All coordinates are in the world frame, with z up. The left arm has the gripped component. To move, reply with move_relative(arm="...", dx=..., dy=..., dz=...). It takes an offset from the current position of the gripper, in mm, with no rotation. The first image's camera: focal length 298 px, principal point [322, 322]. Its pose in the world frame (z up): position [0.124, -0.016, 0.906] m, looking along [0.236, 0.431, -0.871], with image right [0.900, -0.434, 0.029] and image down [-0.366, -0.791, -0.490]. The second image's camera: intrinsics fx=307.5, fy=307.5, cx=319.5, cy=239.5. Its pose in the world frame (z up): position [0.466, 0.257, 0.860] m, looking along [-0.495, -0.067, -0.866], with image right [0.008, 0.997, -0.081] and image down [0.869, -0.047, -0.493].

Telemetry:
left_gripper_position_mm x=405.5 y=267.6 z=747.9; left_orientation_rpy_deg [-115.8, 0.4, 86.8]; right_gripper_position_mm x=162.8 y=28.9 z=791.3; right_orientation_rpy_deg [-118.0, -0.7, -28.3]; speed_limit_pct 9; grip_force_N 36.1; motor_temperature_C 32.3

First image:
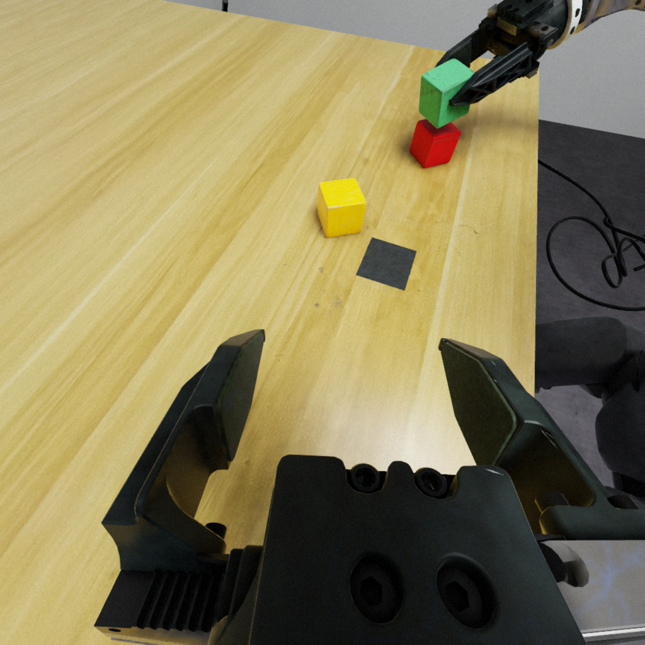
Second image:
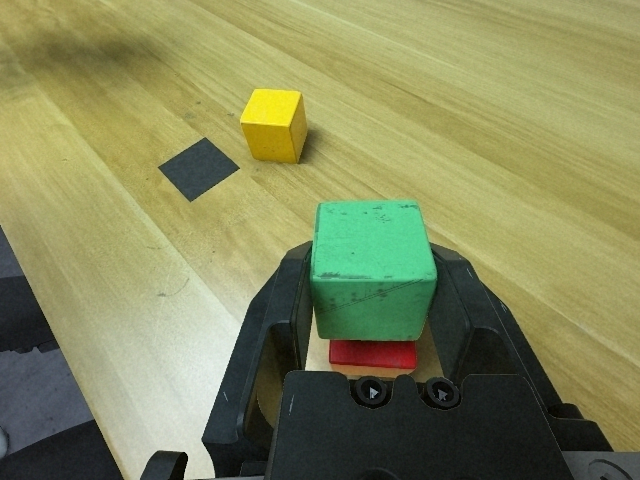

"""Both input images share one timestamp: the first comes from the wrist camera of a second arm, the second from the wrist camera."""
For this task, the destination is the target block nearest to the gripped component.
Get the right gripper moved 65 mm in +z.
move_relative(arm="right", dx=0.0, dy=0.0, dz=65.0)
